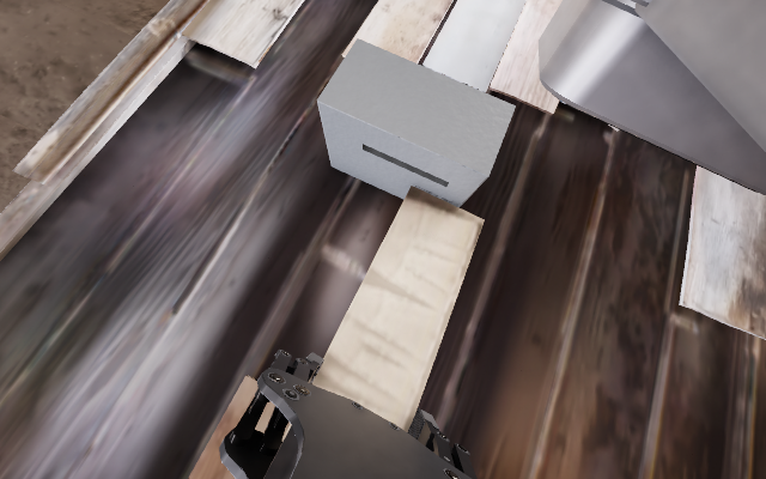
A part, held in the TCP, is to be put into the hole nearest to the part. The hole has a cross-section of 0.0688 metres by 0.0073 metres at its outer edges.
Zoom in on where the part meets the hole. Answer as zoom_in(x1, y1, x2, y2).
zoom_in(250, 89, 640, 479)
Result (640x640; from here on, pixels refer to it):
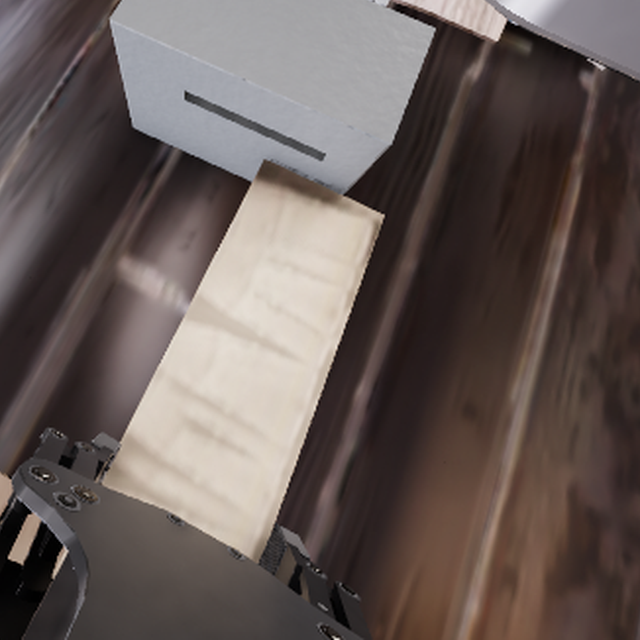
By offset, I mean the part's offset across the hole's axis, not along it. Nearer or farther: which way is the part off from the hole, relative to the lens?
Farther
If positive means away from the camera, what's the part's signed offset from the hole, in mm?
+22 mm
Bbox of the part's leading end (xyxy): [263, 158, 384, 217]
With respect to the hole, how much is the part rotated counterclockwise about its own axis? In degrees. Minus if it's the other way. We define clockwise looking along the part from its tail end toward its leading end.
0
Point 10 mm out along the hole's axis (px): [245, 144]
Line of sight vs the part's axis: 56°
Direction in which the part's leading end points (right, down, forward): [0.42, -0.83, 0.36]
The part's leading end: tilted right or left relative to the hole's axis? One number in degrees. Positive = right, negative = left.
1
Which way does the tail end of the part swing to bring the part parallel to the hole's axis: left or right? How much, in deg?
Right, 1°
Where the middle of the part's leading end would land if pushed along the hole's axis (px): [324, 183]
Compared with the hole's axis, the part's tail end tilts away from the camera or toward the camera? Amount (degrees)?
Toward, 6°
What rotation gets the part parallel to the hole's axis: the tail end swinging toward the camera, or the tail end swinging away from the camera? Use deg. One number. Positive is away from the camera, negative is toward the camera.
6
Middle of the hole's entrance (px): [254, 126]
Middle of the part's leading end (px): [323, 187]
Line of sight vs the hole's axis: 59°
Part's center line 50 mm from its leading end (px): [285, 275]
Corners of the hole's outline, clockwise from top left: [184, 90], [327, 154], [322, 161], [184, 100]
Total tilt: 6°
